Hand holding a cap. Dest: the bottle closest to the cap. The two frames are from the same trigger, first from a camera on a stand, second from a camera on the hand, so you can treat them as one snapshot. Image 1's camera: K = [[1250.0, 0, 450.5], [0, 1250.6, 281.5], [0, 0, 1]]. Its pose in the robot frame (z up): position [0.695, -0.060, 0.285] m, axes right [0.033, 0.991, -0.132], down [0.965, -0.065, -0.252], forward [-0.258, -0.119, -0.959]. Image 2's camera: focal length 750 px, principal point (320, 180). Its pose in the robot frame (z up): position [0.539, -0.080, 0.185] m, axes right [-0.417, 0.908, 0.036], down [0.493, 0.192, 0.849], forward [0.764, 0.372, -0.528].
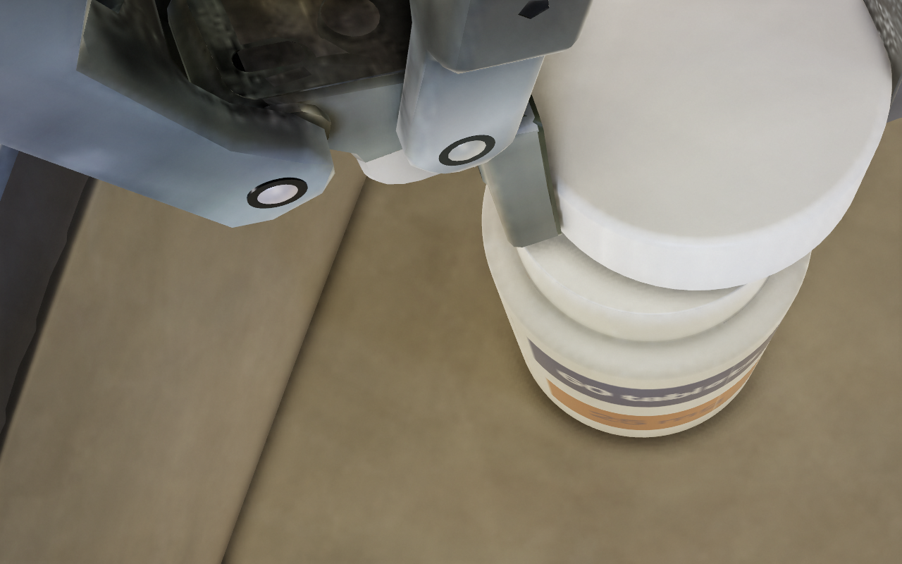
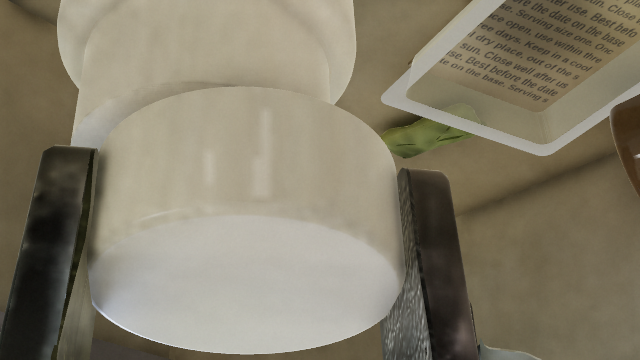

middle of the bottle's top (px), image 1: (649, 169)
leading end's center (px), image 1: (691, 127)
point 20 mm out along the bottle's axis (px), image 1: (652, 114)
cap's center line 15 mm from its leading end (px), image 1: (695, 79)
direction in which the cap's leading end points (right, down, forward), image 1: [0.15, 0.28, 0.95]
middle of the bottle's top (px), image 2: (205, 166)
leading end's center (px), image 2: (249, 184)
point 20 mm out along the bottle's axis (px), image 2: (199, 283)
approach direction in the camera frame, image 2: [-0.04, -0.85, 0.53]
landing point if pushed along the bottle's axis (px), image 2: (249, 161)
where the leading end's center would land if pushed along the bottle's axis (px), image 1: (690, 139)
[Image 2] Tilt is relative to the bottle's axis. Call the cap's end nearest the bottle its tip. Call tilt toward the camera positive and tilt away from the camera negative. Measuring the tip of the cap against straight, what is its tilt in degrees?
-2°
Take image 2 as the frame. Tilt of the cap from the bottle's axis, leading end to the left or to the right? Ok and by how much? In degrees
0°
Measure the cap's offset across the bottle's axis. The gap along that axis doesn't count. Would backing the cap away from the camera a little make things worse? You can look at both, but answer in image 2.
No
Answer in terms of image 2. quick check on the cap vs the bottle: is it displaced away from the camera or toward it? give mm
toward the camera, 2 mm
